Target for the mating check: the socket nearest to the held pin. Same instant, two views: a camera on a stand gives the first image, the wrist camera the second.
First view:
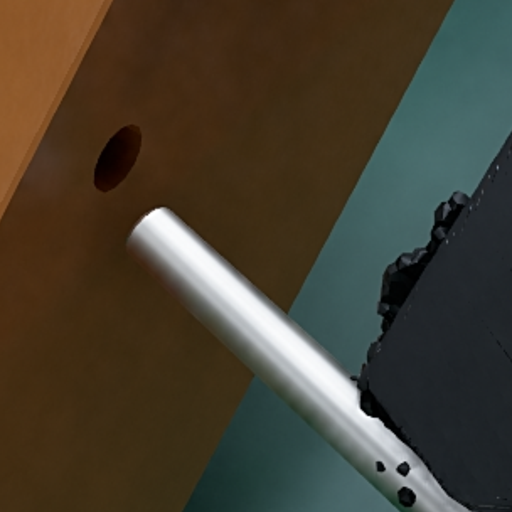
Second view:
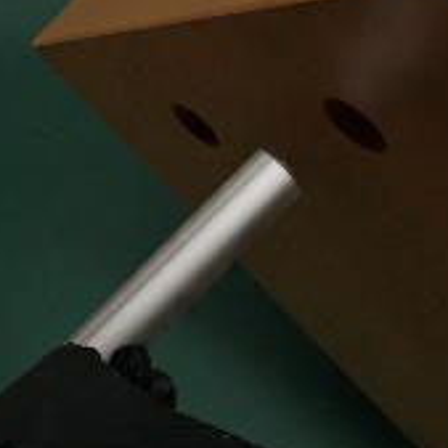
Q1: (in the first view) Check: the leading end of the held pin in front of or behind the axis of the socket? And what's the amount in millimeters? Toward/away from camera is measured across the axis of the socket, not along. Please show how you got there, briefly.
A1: The first view: leading end at [144, 227], socket at [118, 158]
The second view: leading end at [284, 166], socket at [354, 125]
Let g be the gap along the axis, d the offset away from the first view's camera, and s the offset downward in the first view
s ≈ 4.8 mm
In the first view it looks 5.8 mm out along the axis: 0.89 g + 0.45 d - 0.01 s = 5.8
In the second view it looks -2.7 mm across the axis (right is positive): 0.88 d - 0.47 s = -2.7
Solving: g = 6.8 mm, d = -0.5 mm
Answer: in front, 0.5 mm
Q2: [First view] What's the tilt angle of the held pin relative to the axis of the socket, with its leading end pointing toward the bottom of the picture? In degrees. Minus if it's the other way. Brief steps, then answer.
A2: Leading end at [144, 227]
30 mm back along its center line: [372, 438]
If it were straight, that would be at [408, 386]
The difference has a component of 62.6 px toward the bottom of the picture
At about 11.15 px/mm, that's 62.6 / 11.15 = 5.6 mm
Its rear end leans asin(5.6 / 30) = 11° that way, so its leading end points toward the top of the picture
Answer: -11
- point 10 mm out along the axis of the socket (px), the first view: [194, 202]
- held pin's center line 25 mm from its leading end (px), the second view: [105, 347]
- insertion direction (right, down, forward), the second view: [0.63, -0.68, 0.36]
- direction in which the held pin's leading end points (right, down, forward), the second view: [0.71, -0.68, 0.19]
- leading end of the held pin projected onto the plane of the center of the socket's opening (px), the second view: [325, 118]
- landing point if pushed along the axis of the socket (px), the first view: [93, 196]
